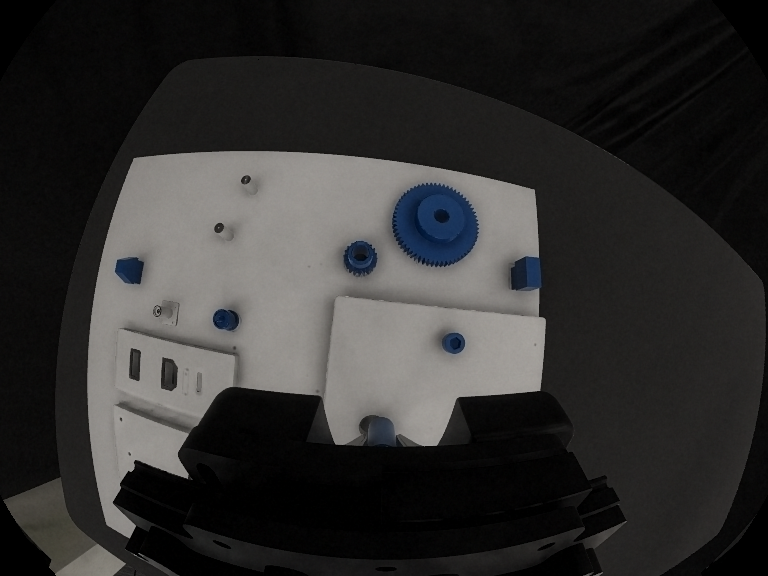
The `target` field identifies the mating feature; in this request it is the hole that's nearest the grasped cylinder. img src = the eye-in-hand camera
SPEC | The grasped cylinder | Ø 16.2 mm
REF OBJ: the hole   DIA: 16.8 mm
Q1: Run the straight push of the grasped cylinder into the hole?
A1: No. Swing the grasped cylinder's rear end 4° right, pivoting on its leading end. Shift the grasped cylinder 6 mm left and 1 mm closer to the camera. Then slide it straight in.
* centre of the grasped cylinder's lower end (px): (381,428)
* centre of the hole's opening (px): (372,427)
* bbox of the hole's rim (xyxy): [358, 415, 385, 439]
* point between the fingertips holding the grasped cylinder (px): (380,440)
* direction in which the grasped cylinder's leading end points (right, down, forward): [-0.01, 0.16, 0.99]
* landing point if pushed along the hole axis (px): (381,427)
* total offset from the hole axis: 6 mm
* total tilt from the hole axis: 4°
